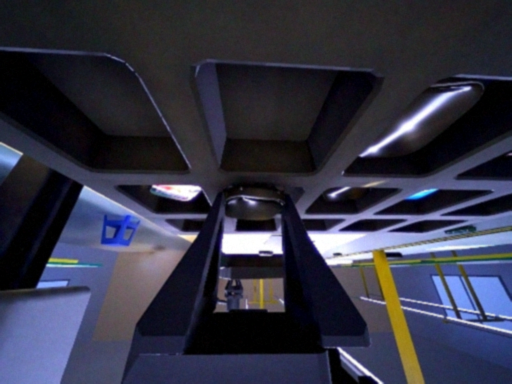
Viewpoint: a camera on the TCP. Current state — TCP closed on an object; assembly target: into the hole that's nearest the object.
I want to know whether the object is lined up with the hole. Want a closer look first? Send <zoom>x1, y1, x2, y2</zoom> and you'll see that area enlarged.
<zoom>120, 70, 380, 330</zoom>
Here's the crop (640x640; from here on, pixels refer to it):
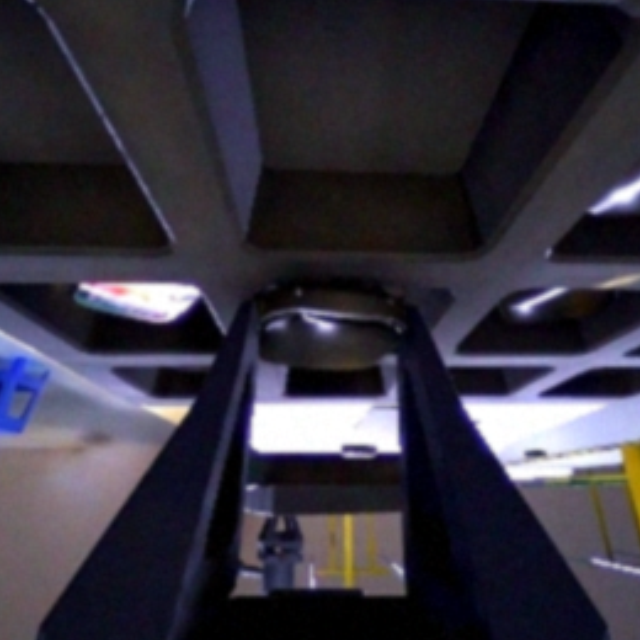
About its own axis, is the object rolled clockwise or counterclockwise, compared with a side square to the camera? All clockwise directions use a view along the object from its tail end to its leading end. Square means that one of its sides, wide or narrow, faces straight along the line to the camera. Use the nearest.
clockwise
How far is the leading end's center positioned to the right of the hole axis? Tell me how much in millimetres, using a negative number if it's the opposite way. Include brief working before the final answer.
Leading end at (326, 312), hole at (349, 327)
Gap along the axis ≈ 2.8 mm
Pushed straight in, it lands at (326, 304)
Its miss has a component of 22.5 px left
Scale that way ≈ 2.95 px/mm
Offset = 22.5 / 2.95 = 7.6 mm
Final answer: -7.6
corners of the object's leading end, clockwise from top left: (273, 273), (407, 289), (363, 339), (263, 330)
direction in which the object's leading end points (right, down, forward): [0.02, -0.91, 0.41]
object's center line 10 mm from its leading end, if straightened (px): (326, 342)
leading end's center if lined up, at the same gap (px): (349, 335)
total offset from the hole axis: 22.3 mm
